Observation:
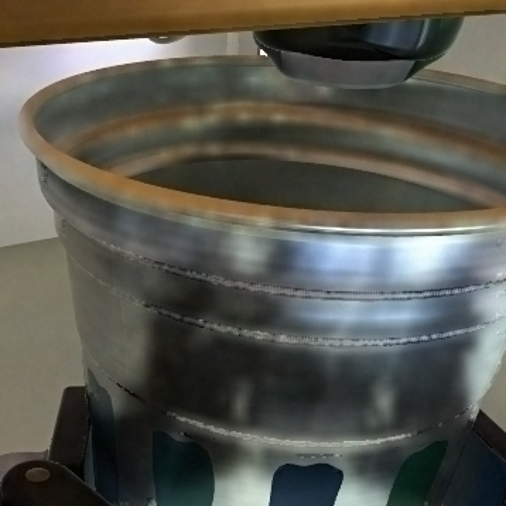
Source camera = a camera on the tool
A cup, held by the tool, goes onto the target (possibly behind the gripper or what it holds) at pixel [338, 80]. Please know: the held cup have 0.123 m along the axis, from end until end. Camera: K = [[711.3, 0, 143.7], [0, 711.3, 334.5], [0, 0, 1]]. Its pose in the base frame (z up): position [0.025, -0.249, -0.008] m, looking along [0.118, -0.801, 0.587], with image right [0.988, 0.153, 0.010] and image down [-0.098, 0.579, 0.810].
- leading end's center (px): [306, 107]
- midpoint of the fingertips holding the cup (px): [251, 410]
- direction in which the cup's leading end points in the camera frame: [0.02, -0.85, -0.53]
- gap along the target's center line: 0.006 m
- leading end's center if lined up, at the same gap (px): [333, 115]
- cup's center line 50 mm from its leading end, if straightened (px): [276, 345]
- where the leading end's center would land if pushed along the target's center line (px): [310, 73]
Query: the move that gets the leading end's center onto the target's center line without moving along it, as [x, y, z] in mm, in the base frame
[3.1, 4.5, 0.0]
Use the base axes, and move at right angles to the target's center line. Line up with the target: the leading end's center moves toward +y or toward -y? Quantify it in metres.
+y, 0.005 m
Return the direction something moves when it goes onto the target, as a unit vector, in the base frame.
[0.00, 0.00, -1.00]
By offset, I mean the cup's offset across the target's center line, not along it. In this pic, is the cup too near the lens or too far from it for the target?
Too far
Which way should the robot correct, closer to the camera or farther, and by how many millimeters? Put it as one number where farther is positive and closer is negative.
-3 mm
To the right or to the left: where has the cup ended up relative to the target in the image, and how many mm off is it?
To the left, 5 mm
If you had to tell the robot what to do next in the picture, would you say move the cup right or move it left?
I'd say move it right.
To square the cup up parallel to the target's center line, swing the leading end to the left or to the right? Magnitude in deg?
left, 1 deg
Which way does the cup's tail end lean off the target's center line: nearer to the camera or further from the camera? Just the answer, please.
nearer
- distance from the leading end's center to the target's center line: 0.005 m
